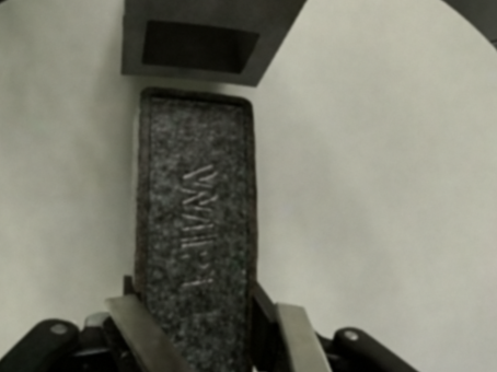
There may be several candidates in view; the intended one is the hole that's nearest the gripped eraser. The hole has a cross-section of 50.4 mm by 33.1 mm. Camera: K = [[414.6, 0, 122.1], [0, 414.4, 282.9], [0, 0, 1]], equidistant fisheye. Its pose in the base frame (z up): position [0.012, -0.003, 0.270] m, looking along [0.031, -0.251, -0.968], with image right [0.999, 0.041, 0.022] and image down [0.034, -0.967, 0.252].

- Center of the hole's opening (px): (198,48)
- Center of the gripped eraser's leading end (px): (190,105)
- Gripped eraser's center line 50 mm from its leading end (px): (191,212)
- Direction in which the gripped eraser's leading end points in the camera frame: [0.03, -1.00, 0.04]
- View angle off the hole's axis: 50 deg
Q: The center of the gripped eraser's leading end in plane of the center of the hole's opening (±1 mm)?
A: No
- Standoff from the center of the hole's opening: 27.3 mm
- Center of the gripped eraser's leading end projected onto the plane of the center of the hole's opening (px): (188,59)
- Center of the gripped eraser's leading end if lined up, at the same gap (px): (201,95)
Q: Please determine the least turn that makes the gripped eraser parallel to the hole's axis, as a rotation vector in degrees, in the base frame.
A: [-5, 0, 0]
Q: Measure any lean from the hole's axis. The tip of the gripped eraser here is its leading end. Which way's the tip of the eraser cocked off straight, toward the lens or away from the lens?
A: Toward
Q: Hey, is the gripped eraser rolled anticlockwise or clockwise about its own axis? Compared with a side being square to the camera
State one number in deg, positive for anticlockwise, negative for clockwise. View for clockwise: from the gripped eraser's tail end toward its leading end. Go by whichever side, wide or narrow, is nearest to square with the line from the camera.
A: -13
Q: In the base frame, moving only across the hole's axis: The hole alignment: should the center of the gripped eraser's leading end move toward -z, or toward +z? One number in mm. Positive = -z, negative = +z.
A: -8.5
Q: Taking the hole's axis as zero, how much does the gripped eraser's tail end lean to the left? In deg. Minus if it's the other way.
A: 1
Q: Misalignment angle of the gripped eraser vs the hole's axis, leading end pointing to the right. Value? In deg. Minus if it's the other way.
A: 1
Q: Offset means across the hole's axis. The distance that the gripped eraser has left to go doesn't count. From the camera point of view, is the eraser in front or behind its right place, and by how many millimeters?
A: Behind, 8.2 mm
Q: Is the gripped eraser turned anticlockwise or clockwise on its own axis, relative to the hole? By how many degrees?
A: Clockwise, 1 deg
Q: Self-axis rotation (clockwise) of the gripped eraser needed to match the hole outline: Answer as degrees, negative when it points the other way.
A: -1
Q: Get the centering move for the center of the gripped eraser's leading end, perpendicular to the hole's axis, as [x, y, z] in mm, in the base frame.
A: [3.4, 3.5, 8.5]
